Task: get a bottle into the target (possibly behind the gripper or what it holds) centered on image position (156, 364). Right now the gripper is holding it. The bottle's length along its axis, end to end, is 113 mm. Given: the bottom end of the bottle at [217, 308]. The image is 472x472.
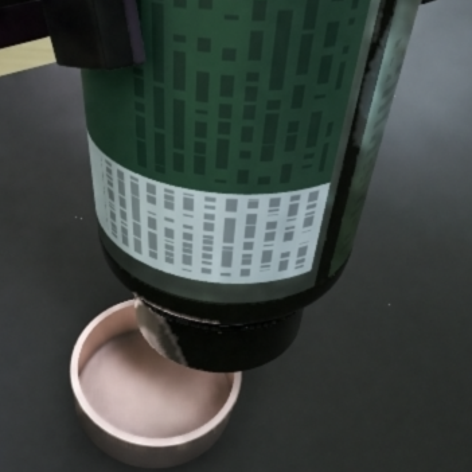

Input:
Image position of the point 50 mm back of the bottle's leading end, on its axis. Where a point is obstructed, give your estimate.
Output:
[229, 155]
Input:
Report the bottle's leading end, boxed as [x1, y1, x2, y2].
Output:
[135, 257, 300, 373]
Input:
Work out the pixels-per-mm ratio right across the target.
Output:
3.2
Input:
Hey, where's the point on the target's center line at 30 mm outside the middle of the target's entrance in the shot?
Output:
[162, 306]
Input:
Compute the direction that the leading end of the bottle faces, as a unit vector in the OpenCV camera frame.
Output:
[-0.01, 0.74, 0.67]
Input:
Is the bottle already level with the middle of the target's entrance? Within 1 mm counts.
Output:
no
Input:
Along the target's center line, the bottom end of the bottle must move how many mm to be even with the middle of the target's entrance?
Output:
21.4 mm
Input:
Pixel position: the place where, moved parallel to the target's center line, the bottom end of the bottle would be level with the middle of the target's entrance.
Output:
[208, 348]
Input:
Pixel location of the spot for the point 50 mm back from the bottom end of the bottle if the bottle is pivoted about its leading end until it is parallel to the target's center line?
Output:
[247, 174]
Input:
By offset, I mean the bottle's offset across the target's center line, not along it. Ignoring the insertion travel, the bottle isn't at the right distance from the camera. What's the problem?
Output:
It's too far from the camera.
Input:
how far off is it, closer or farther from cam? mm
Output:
farther, 8.8 mm
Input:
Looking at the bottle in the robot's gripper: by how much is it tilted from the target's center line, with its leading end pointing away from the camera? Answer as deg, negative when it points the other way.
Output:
-8
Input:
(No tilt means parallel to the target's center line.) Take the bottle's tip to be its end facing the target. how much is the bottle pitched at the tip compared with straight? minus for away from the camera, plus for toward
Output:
+8°
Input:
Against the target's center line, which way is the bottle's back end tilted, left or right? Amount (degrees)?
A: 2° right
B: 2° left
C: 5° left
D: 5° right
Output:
C
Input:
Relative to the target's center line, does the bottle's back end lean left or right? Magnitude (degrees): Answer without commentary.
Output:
left, 5°
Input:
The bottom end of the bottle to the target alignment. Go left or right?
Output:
left
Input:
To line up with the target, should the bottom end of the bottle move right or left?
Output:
left
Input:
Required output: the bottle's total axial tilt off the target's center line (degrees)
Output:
9°
